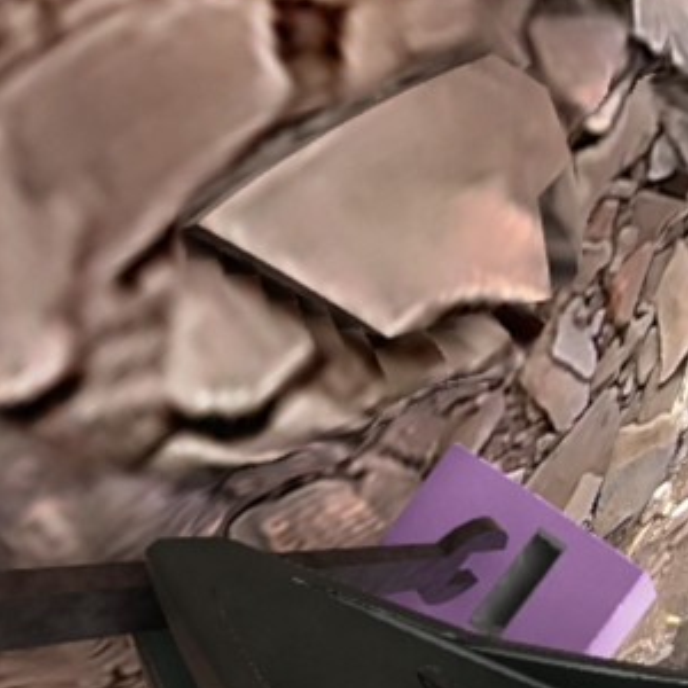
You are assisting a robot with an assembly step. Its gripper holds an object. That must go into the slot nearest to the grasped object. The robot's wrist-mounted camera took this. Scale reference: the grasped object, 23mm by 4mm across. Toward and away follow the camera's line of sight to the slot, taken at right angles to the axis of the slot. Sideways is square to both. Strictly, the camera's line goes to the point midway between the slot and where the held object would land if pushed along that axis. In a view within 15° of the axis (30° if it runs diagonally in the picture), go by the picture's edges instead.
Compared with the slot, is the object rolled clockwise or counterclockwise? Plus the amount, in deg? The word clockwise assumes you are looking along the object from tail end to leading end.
11 degrees clockwise
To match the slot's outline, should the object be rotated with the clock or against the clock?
against
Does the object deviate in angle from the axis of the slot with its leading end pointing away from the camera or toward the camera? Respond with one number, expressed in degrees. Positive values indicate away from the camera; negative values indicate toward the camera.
-1
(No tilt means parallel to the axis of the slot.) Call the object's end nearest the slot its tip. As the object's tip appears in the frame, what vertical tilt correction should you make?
Tip tilted down
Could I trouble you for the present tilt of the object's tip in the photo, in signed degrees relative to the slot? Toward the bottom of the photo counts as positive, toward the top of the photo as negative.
-19°
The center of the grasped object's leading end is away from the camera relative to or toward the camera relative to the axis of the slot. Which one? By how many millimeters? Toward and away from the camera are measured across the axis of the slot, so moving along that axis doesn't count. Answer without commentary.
3.6 mm away
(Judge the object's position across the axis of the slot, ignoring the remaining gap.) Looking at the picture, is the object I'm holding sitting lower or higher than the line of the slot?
higher
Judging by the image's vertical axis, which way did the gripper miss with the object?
Up
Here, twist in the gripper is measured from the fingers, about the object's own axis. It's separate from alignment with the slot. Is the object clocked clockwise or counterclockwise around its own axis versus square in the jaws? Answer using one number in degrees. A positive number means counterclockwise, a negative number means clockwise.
-5
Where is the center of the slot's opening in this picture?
x=516, y=585
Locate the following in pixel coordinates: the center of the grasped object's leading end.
x=486, y=559
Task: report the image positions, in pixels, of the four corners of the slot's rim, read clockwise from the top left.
x=536, y=532, x=562, y=550, x=496, y=638, x=472, y=618
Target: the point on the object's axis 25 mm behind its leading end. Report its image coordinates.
x=416, y=567
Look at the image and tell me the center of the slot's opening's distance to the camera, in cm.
13.2 cm
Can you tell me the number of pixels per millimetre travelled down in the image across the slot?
4.0
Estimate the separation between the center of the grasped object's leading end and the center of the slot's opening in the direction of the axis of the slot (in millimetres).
15.2
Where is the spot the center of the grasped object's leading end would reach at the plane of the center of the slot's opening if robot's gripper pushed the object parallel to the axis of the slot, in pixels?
x=508, y=572
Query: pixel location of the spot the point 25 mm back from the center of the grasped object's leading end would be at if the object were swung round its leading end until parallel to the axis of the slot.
x=436, y=529
